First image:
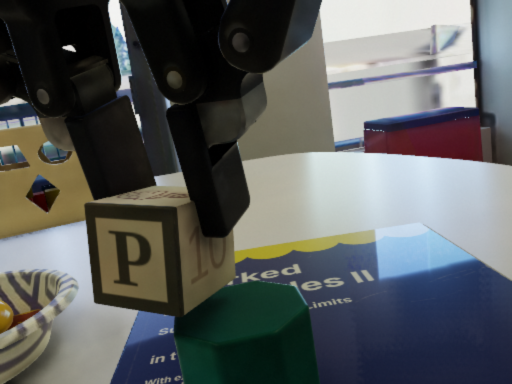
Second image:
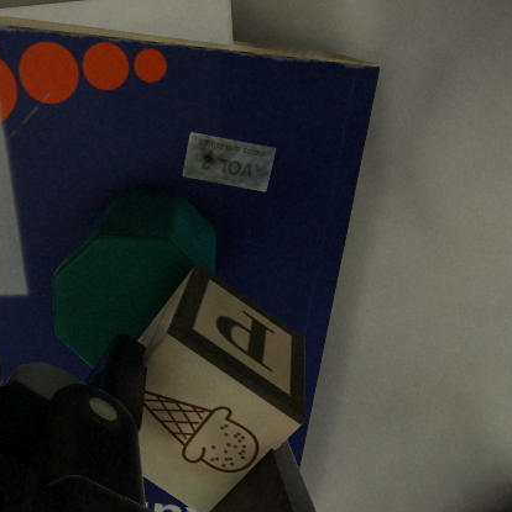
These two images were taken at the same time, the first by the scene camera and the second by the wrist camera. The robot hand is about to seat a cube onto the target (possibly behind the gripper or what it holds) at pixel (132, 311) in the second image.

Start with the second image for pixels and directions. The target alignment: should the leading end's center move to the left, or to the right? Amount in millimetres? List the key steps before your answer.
Leading end at (211, 347), target at (132, 311)
Gap along the axis ≈ 7.8 mm
Pushed straight on, it lands at (212, 330)
Its miss has a component of 82.5 px to the right
Scale that way ≈ 4.19 px/mm
Offset = 82.5 / 4.19 = 19.7 mm
Answer: left, 19.7 mm
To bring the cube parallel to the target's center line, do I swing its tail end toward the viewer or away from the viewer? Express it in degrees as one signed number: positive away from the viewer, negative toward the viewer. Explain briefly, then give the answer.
If it were straight, the cube would be seen about 30° from end-on
It's seen about 32° from end-on
Its tail end leans 32 - 30 = 2° away from the viewer, so its leading end points toward the viewer
Answer: -2
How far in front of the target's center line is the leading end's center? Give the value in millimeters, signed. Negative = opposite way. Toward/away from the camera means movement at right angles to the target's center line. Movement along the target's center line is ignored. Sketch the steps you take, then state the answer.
The second image: leading end at (211, 347), target at (132, 311)
The first image: leading end at (168, 290), target at (239, 307)
Let g be the gap along the axis, d the offset away from the second image's camera, and s the offset to the right in the second image
s ≈ 19.7 mm
In the second image it looks 2.2 mm out along the axis: 0.47 g + 0.87 d - 0.13 s = 2.2
In the first image it looks 8.4 mm out along the axis: 0.91 g + 0.42 d + 0.05 s = 8.4
Solving: g = 7.5 mm, d = 1.4 mm
Answer: -1.4
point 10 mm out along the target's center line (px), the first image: (233, 275)
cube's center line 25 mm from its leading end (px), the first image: (162, 207)
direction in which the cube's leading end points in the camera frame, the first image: [0.04, 0.99, 0.16]
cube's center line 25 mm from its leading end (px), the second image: (193, 417)
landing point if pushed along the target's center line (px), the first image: (173, 314)
